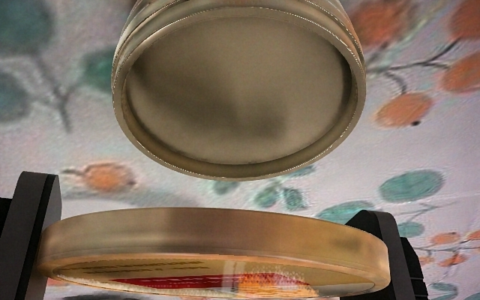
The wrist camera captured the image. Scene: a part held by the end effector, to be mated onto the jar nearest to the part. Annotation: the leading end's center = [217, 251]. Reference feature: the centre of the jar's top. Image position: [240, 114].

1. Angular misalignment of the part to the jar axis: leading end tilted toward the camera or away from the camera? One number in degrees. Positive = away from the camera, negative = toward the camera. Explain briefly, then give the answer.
If it were straight, the part would be seen about 66° from end-on
It's seen about 80° from end-on
Its tail end leans 80 - 66 = 14° away from the camera, so its leading end points toward the camera
=> -14
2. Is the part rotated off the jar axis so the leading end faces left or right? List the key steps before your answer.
Leading end at [217, 251]
10 mm back along its center line: [214, 297]
If it were straight, that would be at [217, 295]
The difference has a component of 3.0 px left
At about 4.58 px/mm, that's 3.0 / 4.58 = 0.7 mm
Its tail end leans asin(0.7 / 10) = 4° that way, so its leading end points right
=> Right
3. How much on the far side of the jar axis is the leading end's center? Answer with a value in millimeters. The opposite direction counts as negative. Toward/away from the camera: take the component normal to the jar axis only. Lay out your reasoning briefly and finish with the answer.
Leading end at [217, 251], jar at [240, 114]
Gap along the axis ≈ 41.9 mm
Pushed straight on, it lands at [216, 115]
Its miss has a component of 0.8 px away from the camera
Scale that way ≈ 2.31 px/mm
Offset = 0.8 / 2.31 = 0.3 mm
=> 0.3
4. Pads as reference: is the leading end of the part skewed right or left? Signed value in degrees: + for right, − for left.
0
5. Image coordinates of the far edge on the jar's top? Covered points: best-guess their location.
[239, 182]
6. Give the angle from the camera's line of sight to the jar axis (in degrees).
48 degrees
